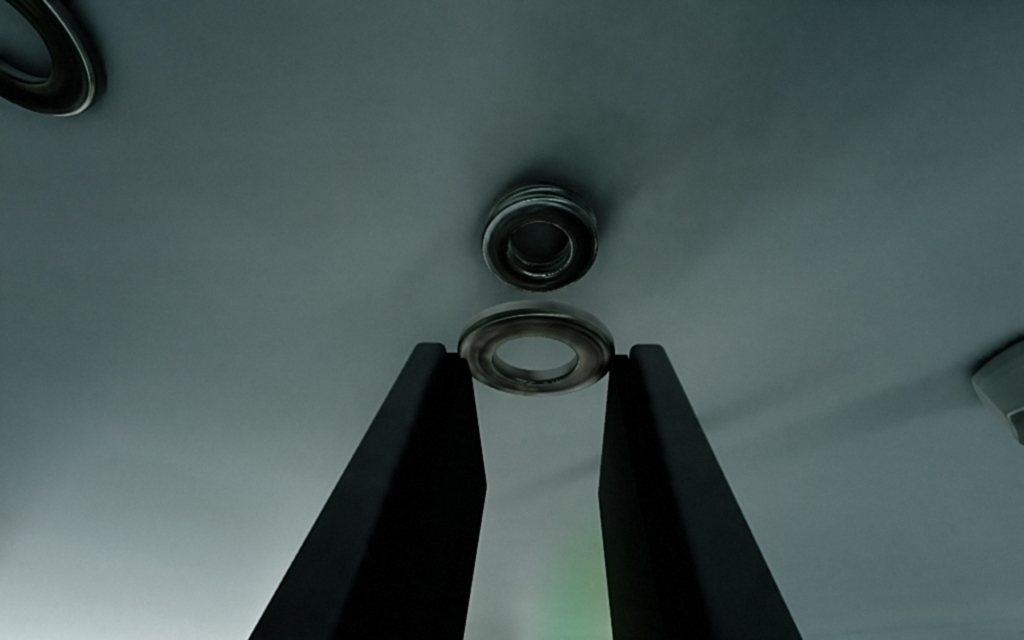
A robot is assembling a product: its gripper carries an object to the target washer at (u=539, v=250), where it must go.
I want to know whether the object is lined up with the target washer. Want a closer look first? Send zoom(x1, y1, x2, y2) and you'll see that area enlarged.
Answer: zoom(300, 130, 690, 520)
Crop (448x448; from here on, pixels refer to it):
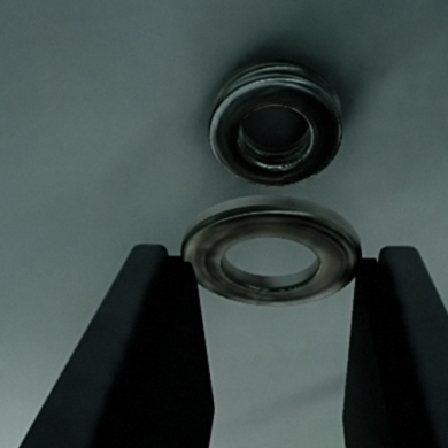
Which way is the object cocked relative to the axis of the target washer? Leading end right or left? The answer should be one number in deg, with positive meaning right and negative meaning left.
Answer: 1
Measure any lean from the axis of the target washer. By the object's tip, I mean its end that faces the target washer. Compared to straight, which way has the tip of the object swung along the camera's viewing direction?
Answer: Toward the camera
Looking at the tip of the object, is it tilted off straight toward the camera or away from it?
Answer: Toward
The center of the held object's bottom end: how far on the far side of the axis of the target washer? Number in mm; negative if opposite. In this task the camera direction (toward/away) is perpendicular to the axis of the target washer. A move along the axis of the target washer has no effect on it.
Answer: -1
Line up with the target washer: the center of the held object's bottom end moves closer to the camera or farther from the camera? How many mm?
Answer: 1 mm farther
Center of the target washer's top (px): (274, 138)
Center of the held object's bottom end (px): (270, 251)
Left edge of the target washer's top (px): (207, 138)
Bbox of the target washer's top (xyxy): [208, 76, 343, 188]
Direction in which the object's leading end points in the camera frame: [0.06, -0.79, 0.61]
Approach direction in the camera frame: [0.05, -0.71, 0.71]
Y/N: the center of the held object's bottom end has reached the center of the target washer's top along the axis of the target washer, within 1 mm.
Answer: No
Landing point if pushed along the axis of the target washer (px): (271, 134)
